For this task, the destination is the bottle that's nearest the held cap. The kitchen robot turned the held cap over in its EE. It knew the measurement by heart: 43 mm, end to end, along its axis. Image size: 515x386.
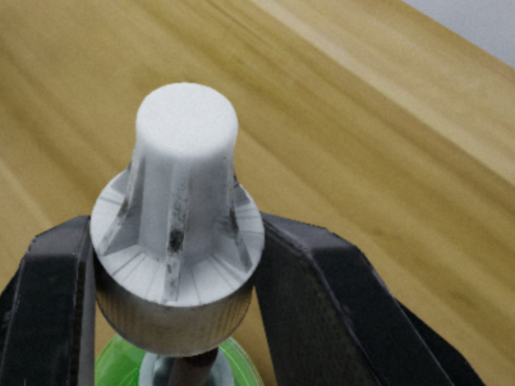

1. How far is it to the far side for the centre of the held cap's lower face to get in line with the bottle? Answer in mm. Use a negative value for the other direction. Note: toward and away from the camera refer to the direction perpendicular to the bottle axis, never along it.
-8
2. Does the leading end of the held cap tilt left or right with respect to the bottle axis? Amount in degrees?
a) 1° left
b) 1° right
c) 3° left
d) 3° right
d
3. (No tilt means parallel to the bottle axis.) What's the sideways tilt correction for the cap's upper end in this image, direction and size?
Right, 3°
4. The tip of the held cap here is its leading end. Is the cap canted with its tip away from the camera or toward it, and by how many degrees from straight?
Tip toward the camera, 6°
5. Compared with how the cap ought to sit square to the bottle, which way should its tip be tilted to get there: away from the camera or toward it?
Away from the camera
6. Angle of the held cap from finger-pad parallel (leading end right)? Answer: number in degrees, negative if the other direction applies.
0
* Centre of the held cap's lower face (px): (171, 277)
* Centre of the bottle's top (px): (199, 346)
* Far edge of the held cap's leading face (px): (190, 213)
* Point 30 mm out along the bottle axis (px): (222, 281)
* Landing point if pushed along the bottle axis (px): (168, 291)
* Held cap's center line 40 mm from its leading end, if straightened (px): (194, 154)
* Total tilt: 7°
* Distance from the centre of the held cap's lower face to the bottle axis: 11 mm
